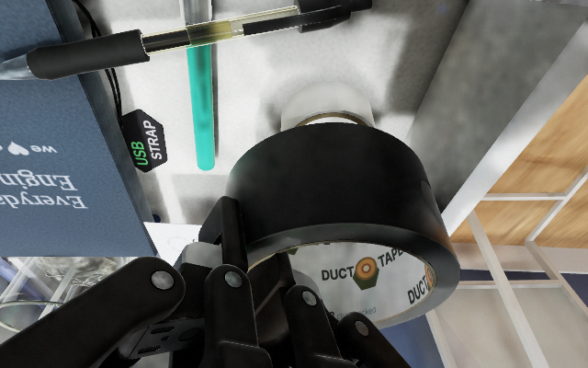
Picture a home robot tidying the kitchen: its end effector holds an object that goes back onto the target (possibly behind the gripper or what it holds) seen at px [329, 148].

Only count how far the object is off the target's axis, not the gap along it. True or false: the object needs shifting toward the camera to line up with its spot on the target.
True
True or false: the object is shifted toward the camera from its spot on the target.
False
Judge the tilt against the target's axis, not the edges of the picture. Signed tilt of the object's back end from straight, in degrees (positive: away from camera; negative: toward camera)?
-1.7°
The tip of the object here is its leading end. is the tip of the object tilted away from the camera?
yes
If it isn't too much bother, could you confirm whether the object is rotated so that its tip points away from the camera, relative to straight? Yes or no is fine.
Yes
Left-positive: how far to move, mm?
-4.8 mm
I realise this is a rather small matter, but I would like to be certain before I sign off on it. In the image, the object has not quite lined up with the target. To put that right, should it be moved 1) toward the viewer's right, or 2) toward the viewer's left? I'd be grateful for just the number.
1
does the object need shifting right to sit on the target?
yes
